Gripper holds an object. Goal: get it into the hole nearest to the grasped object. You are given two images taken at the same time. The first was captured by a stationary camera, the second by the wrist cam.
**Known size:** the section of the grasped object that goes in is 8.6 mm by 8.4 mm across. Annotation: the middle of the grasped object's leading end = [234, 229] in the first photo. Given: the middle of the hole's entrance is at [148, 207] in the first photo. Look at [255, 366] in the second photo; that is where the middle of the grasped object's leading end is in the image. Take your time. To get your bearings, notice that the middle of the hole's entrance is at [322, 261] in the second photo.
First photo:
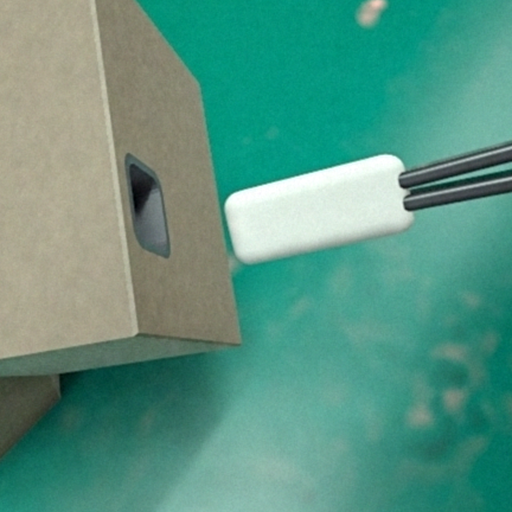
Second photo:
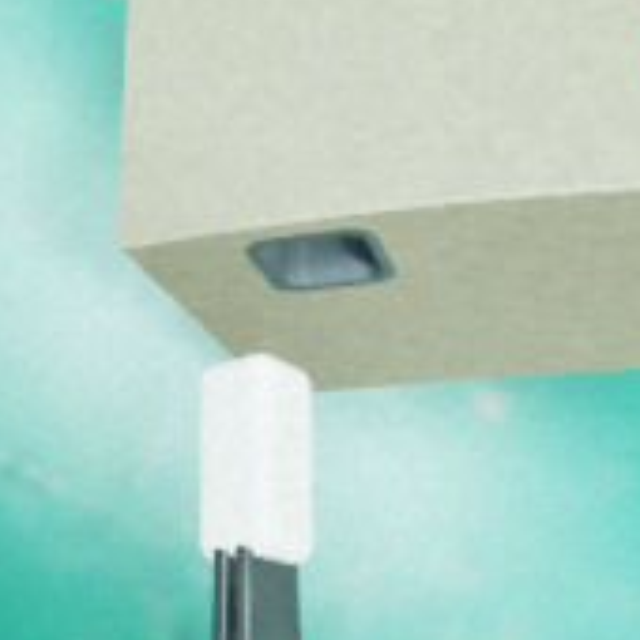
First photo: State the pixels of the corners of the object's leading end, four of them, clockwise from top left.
[218, 197], [232, 193], [247, 257], [235, 268]
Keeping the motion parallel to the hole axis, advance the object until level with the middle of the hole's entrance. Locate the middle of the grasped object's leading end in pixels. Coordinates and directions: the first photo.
[148, 249]
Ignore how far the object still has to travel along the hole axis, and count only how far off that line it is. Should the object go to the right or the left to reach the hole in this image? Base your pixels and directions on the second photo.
The right
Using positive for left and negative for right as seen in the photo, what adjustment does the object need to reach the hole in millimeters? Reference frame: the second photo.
-6.5 mm
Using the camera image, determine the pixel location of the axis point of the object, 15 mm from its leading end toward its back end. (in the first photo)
[367, 198]
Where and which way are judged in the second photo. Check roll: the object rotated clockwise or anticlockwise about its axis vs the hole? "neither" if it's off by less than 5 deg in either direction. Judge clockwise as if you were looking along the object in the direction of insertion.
Anticlockwise
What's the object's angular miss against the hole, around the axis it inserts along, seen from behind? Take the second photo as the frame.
18 degrees counterclockwise
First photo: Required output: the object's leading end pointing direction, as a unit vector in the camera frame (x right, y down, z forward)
[-0.89, 0.19, 0.41]
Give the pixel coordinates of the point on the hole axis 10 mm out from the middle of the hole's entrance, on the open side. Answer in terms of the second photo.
[324, 356]
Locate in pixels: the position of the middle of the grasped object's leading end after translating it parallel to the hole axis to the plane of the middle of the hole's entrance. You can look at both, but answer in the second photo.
[254, 260]
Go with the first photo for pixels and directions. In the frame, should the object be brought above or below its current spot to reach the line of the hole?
Above
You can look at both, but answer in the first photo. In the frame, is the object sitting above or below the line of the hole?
Below
